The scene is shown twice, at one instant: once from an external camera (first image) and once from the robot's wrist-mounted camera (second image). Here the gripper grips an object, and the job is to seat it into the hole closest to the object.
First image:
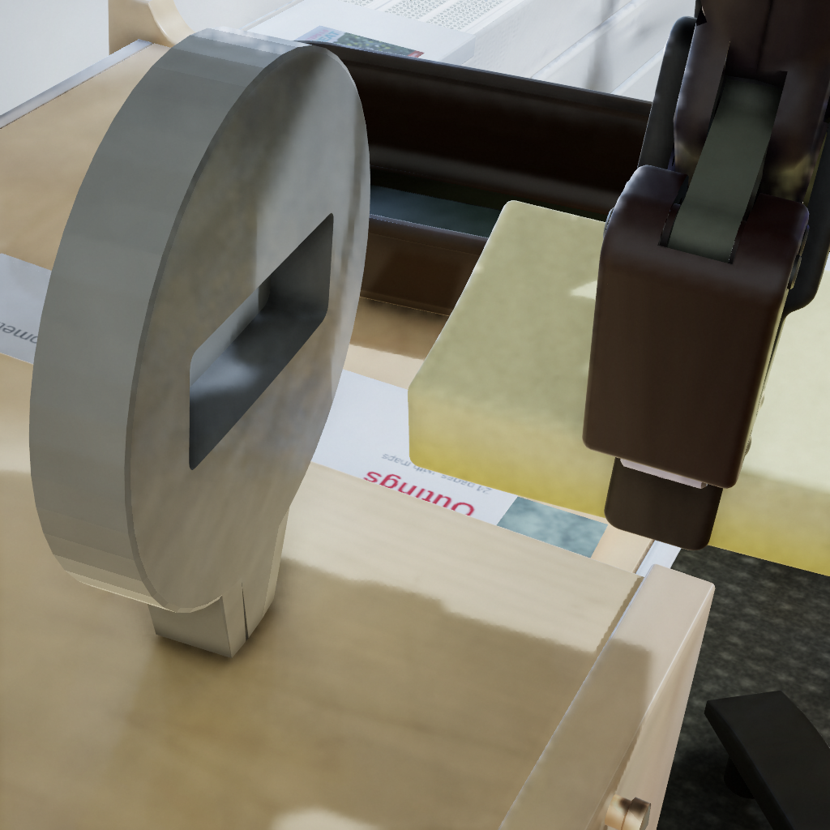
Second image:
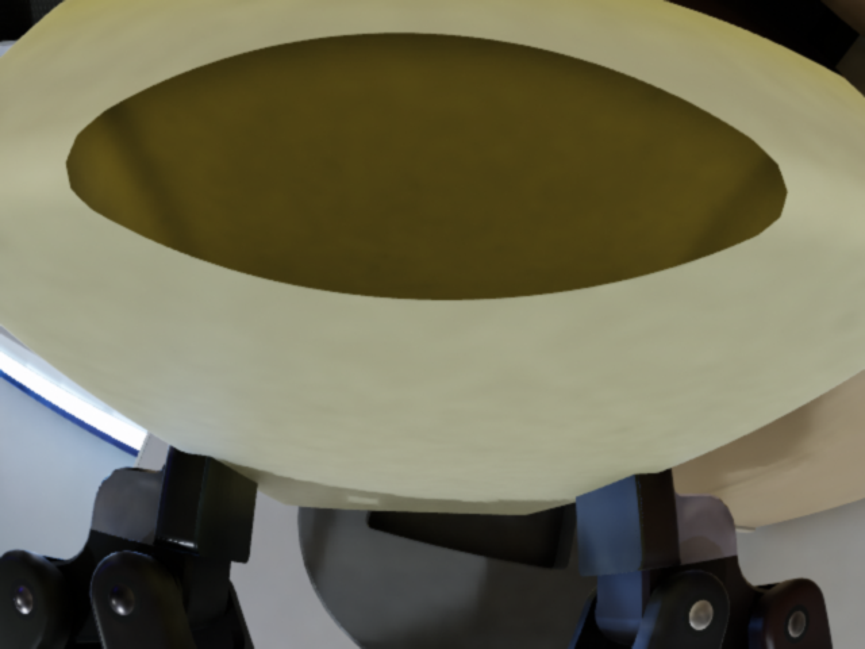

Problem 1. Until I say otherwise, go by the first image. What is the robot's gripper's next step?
Turn the object 13 deg clockwise, as seen from its rear end. Move the object 12.1 mm down in the image and 23.0 mm toward the camera. Then push it straight in.
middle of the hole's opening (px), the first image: (266, 335)
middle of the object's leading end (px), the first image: (456, 325)
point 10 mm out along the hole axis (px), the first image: (309, 346)
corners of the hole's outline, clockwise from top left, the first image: (334, 208), (327, 317), (189, 477), (189, 356)
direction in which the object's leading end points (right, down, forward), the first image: [-0.94, -0.24, 0.26]
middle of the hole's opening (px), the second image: (477, 513)
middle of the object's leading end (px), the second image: (406, 471)
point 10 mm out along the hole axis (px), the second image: (482, 510)
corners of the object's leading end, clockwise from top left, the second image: (290, 422), (525, 434), (529, 514), (280, 503)
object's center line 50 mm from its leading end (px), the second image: (414, 417)
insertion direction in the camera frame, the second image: [-0.08, 0.50, 0.86]
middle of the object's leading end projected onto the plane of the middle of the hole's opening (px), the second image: (404, 490)
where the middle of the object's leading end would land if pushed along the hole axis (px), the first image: (313, 290)
